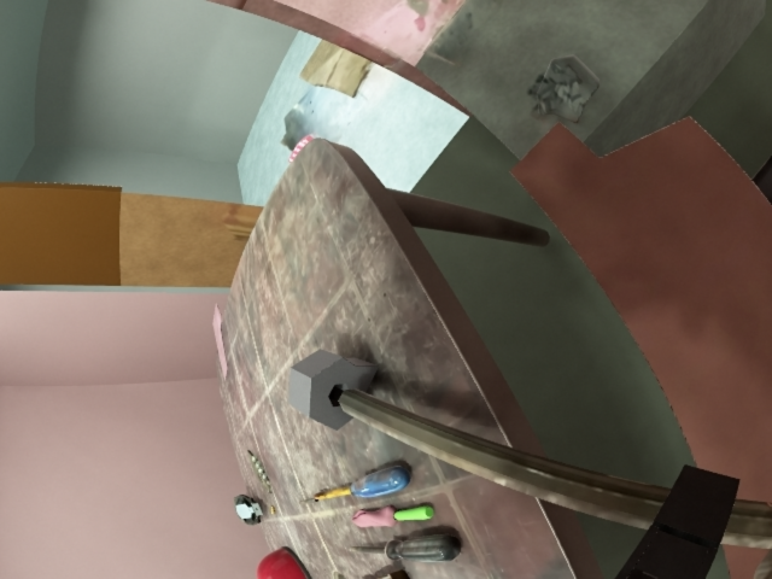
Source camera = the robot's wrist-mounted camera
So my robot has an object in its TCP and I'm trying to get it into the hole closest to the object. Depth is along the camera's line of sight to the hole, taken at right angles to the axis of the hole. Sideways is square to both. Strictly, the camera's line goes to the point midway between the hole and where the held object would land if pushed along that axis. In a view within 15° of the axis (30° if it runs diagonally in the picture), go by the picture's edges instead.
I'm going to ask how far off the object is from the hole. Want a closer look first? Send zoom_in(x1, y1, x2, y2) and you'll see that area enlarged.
zoom_in(310, 330, 440, 460)
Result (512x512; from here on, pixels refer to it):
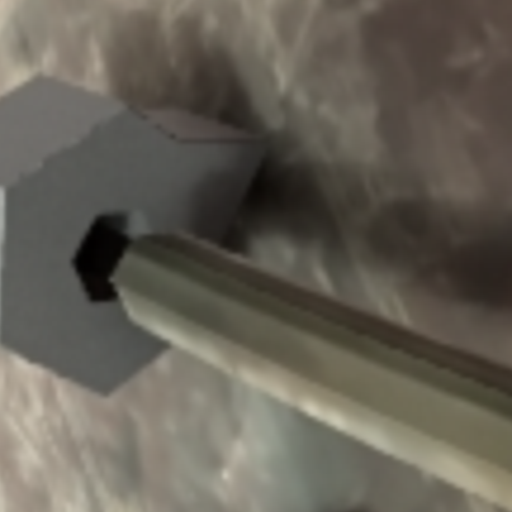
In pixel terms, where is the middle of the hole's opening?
[116, 256]
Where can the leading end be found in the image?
[149, 272]
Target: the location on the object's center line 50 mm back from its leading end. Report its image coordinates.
[307, 347]
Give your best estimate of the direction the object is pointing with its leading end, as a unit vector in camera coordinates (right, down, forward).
[-0.67, -0.04, 0.74]
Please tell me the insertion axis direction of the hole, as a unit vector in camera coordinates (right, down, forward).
[-0.66, -0.04, 0.75]
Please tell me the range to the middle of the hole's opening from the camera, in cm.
29.6 cm
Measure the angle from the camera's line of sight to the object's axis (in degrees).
40.7°
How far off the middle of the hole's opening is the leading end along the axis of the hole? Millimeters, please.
10.4 mm
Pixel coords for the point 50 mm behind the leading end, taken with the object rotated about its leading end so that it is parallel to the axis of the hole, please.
[304, 346]
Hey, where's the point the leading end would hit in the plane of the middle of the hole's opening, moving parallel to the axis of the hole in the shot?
[122, 258]
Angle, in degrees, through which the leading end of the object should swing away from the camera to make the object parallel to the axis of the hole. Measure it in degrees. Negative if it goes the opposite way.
0.8
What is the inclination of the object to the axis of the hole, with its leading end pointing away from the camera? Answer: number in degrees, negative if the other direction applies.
-0.8
